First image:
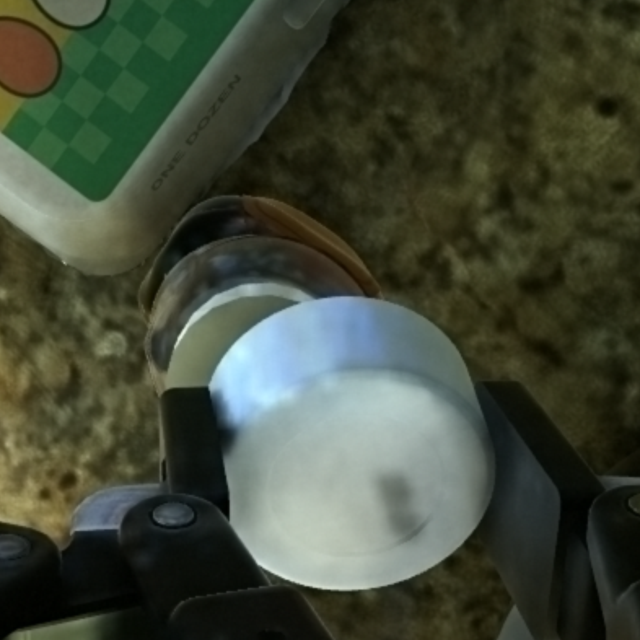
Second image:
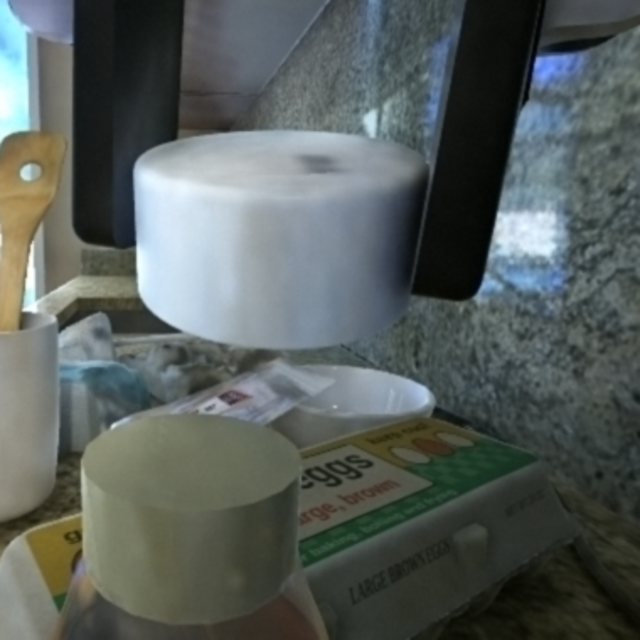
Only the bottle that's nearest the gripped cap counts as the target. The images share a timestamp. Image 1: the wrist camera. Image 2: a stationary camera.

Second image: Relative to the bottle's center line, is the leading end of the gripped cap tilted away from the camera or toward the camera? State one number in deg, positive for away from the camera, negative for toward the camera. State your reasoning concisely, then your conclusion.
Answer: If it were straight, the gripped cap would be seen about 85° from end-on
It's seen about 65° from end-on
Its back end leans 85 - 65 = 20° toward the camera, so its leading end points away from the camera
Answer: 20
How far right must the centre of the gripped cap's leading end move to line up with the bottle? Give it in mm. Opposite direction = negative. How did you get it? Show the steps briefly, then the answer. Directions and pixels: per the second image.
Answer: Leading end at [271, 278], bottle at [191, 451]
Gap along the axis ≈ 28.7 mm
Pushed straight on, it lands at [265, 453]
Its miss has a component of 74.4 px right
Scale that way ≈ 6.14 px/mm
Offset = 74.4 / 6.14 = 12.1 mm
Answer: -12.1
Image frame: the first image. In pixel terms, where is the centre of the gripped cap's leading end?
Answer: [336, 412]
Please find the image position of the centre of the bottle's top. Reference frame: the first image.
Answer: [261, 391]
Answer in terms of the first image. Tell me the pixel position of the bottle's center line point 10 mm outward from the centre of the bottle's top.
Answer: [261, 405]
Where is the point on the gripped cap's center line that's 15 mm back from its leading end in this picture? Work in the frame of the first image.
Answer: [351, 471]
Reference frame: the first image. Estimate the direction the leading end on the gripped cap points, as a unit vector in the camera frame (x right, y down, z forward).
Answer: [0.01, -0.48, 0.88]
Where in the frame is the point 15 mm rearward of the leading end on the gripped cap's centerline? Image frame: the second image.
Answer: [275, 181]
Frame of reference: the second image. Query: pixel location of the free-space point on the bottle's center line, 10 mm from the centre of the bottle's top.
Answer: [191, 392]
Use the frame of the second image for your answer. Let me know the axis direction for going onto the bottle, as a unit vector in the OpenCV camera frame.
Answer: [-0.01, 0.99, 0.14]
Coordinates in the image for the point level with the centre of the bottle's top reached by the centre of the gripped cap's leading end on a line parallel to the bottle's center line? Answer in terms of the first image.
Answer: [326, 372]
